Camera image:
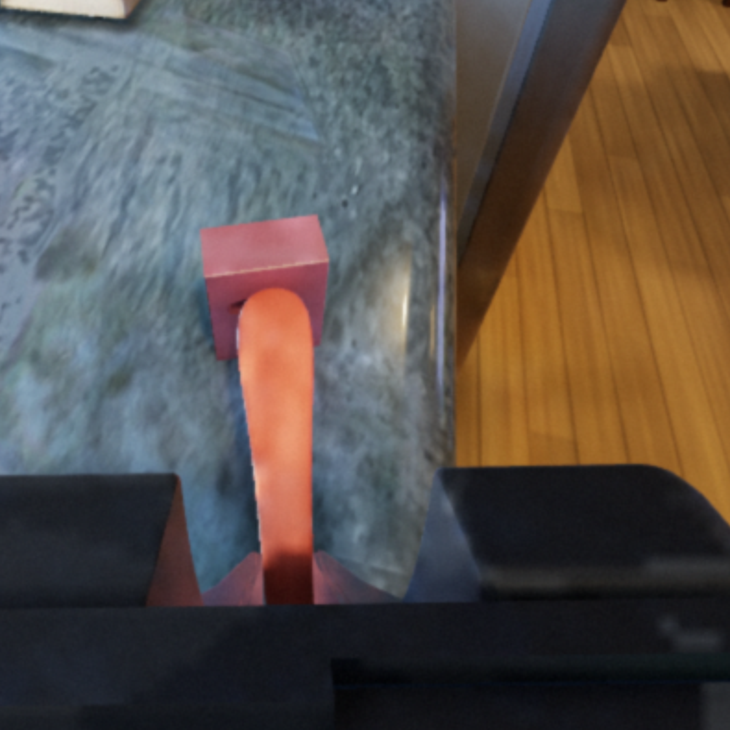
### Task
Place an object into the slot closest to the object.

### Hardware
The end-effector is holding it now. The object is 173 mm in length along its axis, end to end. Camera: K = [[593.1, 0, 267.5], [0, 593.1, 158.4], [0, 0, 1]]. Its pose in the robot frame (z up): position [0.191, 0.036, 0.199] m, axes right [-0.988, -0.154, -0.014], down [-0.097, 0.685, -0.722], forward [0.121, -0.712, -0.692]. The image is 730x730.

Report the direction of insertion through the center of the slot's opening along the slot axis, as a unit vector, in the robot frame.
[0.30, -0.95, 0.00]

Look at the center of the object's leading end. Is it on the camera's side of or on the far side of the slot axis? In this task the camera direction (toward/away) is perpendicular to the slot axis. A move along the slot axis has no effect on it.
camera's side

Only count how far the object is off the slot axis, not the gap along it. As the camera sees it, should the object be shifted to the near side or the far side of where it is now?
the far side

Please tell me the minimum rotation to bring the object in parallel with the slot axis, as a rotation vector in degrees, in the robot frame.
[6, 2, 5]

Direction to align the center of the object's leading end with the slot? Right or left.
left

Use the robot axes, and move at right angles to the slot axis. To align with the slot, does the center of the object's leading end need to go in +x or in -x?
+x

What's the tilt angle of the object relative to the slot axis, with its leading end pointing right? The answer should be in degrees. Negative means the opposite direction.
+6.0

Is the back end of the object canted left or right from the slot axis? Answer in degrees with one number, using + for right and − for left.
-6.0

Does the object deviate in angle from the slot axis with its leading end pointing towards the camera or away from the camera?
towards

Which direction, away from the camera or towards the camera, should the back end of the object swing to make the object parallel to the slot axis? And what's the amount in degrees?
5.6° towards
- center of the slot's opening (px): (262, 303)
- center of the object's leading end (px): (273, 290)
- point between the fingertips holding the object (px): (284, 569)
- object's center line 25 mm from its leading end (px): (278, 369)
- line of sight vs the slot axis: 57.7°

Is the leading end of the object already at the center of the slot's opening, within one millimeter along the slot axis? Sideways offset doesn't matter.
yes
